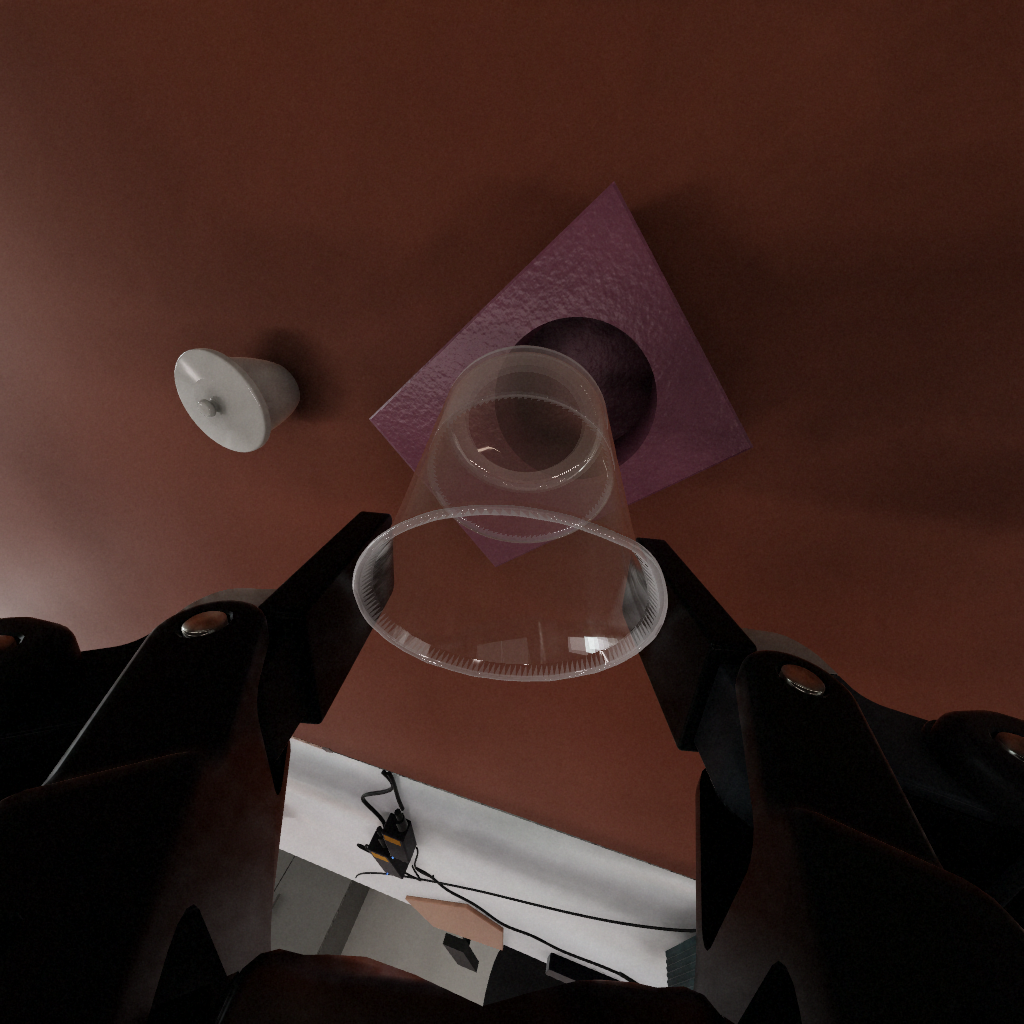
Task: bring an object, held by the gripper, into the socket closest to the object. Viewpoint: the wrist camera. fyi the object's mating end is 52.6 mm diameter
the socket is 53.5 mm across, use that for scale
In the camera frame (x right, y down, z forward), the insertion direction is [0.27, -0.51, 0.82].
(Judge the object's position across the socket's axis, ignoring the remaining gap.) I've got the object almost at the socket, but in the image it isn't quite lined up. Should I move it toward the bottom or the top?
top

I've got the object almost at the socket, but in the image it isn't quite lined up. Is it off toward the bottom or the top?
bottom

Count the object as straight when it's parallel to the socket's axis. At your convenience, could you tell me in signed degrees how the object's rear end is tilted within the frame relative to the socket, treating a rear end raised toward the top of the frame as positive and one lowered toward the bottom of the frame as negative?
-12.1°

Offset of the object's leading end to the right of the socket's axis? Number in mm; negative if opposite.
-13.8

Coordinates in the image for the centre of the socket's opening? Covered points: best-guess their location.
(571, 407)

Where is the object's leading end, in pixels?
(525, 424)

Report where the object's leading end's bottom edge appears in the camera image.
(524, 484)

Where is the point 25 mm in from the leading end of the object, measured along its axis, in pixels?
(520, 470)

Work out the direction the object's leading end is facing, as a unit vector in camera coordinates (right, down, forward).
[0.07, -0.69, 0.72]

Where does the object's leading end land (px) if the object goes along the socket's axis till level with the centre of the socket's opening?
(530, 417)
